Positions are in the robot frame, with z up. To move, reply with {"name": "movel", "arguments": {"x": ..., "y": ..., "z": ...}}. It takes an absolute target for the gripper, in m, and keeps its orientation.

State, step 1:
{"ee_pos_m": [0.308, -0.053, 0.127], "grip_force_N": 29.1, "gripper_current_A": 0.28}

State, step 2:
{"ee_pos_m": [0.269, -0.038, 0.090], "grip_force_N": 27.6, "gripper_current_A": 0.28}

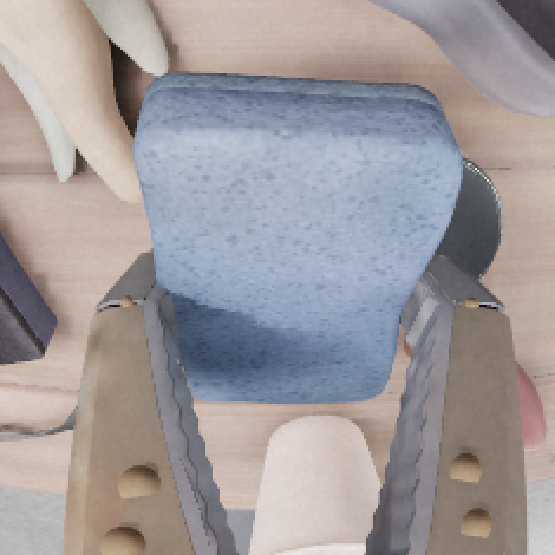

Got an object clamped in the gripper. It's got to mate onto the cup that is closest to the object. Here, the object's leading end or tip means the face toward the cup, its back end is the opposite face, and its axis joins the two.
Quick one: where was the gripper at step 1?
[0.308, -0.053, 0.127]
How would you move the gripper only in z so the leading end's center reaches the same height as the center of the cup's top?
{"name": "movel", "arguments": {"x": 0.269, "y": -0.038, "z": 0.074}}
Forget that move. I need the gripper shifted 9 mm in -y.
{"name": "movel", "arguments": {"x": 0.269, "y": -0.047, "z": 0.090}}
